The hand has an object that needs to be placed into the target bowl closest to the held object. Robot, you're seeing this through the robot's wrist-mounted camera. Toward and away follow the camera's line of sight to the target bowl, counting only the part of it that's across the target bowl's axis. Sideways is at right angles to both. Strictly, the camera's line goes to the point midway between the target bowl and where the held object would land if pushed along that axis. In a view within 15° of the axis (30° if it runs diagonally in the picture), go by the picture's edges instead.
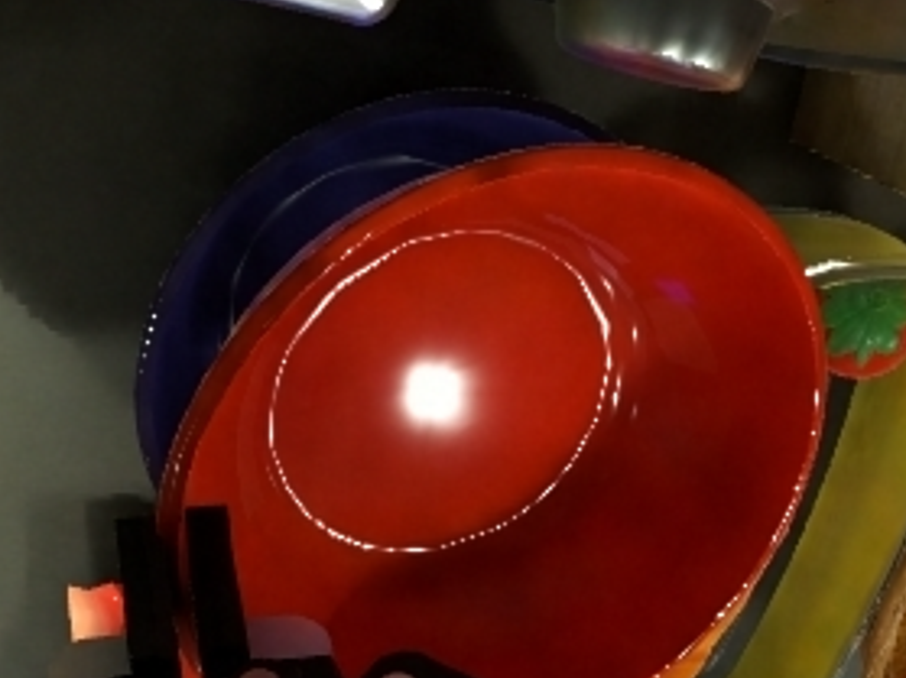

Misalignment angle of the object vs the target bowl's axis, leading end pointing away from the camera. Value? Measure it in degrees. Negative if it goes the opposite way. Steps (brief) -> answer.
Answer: If it were straight, the object would be seen about 37° from end-on
It's seen about 36° from end-on
Its rear end leans 37 - 36 = 1° toward the camera, so its leading end points away from the camera
=> 1
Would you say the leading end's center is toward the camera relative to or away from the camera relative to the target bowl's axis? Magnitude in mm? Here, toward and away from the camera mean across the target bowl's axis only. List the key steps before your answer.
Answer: Leading end at (448, 401), target bowl at (441, 389)
Gap along the axis ≈ 6.0 mm
Pushed straight in, it lands at (439, 388)
Its miss has a component of 1.8 px toward the camera
Scale that way ≈ 3.44 px/mm
Offset = 1.8 / 3.44 = 0.5 mm
=> Toward, 0.5 mm
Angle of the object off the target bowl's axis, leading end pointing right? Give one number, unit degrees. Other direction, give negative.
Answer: -2
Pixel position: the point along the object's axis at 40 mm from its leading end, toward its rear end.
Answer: (522, 496)
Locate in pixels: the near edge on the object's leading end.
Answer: (346, 251)
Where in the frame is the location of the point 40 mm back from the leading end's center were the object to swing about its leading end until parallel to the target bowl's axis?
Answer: (518, 504)
